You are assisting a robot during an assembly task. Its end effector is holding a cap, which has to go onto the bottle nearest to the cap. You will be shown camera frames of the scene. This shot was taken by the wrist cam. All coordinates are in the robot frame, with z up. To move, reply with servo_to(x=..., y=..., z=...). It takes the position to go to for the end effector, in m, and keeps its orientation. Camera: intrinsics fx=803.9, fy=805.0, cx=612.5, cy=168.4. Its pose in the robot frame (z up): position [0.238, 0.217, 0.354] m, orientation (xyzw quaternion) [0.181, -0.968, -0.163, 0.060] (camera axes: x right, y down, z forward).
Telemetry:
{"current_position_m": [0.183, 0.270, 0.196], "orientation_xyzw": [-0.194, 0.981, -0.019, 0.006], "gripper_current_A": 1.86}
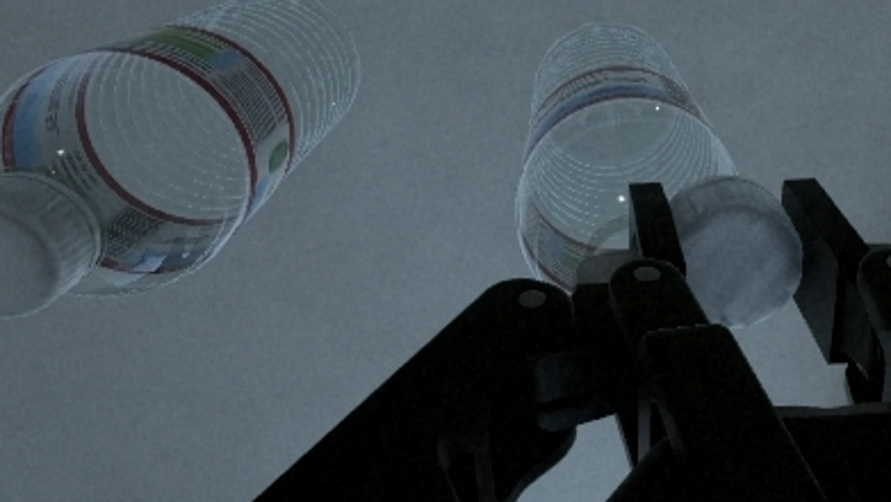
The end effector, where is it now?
[0.183, 0.270, 0.196]
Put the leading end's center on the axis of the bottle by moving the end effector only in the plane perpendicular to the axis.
servo_to(x=0.191, y=0.292, z=0.196)
